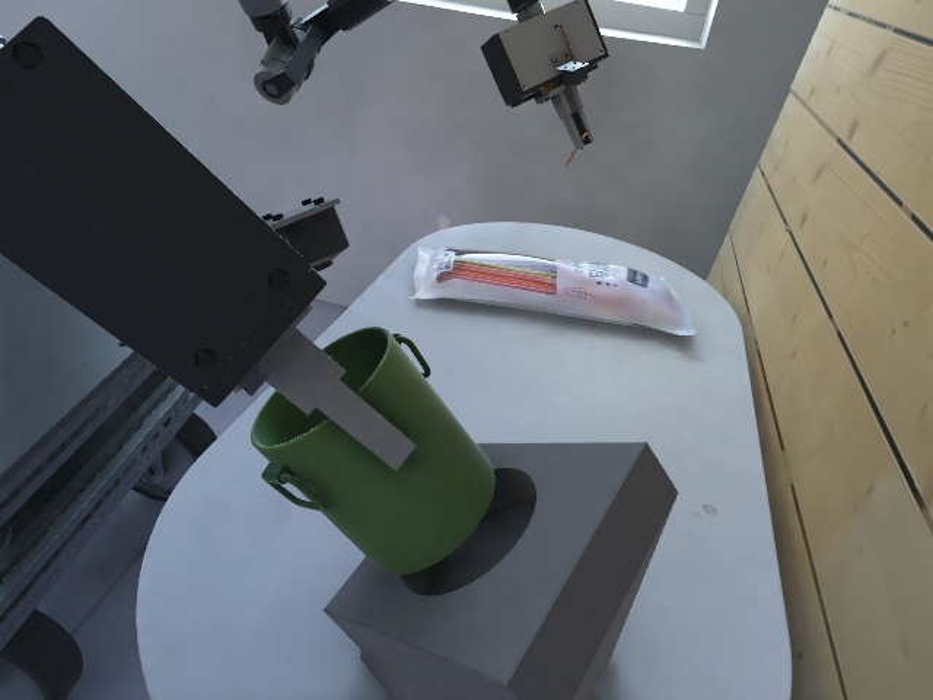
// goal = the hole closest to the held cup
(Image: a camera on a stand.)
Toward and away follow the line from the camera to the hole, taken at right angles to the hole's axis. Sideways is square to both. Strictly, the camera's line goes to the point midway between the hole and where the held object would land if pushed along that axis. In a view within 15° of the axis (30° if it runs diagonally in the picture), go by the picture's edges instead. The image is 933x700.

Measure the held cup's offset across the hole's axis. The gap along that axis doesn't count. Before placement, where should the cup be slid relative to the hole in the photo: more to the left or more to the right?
It should be slid more to the right.
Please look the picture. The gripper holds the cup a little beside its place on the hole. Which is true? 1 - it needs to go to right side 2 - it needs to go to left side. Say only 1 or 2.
1
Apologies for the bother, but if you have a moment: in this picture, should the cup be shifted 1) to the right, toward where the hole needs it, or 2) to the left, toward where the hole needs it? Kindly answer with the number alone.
1
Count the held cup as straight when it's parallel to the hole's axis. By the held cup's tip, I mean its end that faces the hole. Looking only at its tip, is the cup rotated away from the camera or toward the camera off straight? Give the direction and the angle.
Away from the camera, 6.0°
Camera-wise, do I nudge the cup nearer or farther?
nearer
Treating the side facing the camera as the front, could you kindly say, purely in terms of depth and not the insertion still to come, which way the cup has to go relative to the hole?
Toward the front
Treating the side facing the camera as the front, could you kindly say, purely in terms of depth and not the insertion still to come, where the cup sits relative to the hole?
Behind it
